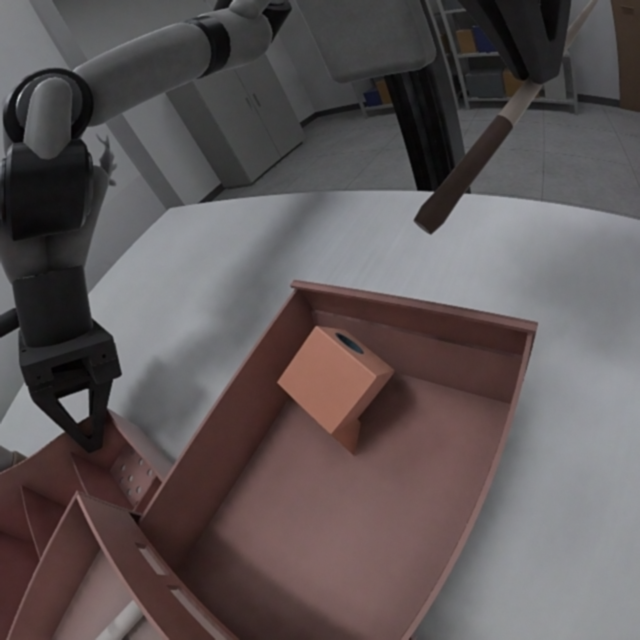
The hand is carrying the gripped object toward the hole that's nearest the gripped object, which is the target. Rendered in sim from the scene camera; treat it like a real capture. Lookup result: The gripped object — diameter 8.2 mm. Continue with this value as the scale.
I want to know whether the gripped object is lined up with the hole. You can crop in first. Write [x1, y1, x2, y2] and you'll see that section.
[280, 120, 600, 440]
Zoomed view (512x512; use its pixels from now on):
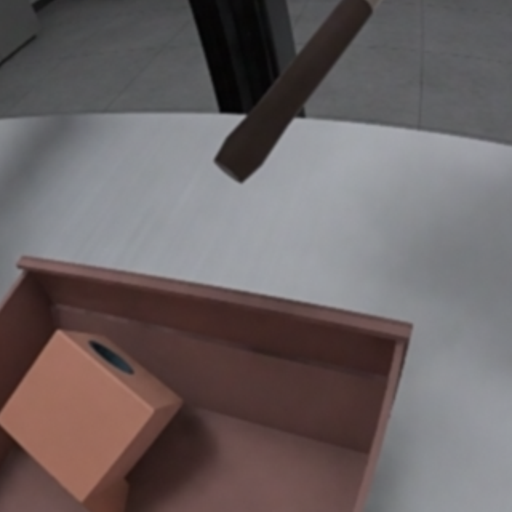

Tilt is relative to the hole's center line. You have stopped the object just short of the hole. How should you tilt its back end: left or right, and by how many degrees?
Left, 4.4°

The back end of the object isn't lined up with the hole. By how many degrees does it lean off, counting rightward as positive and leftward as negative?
+4.4°

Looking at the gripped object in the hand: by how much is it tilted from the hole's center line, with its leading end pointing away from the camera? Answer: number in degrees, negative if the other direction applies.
+4.2

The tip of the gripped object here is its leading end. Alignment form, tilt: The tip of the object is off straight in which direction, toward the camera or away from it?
The tip is off straight by 4.2° away from the camera.

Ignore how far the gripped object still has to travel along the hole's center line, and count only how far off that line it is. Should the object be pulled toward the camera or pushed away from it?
pushed
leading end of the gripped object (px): (227, 172)
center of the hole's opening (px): (111, 357)
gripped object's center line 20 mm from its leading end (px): (290, 92)
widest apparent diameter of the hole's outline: 47 px
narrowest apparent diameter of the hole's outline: 10 px
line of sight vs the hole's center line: 78.2 deg
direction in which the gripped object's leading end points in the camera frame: [-0.60, 0.75, 0.28]
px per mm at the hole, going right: 4.9
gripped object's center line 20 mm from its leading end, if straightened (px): (282, 89)
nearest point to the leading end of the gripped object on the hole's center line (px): (231, 185)
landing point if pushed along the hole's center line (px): (98, 358)
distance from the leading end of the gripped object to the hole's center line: 8.1 mm
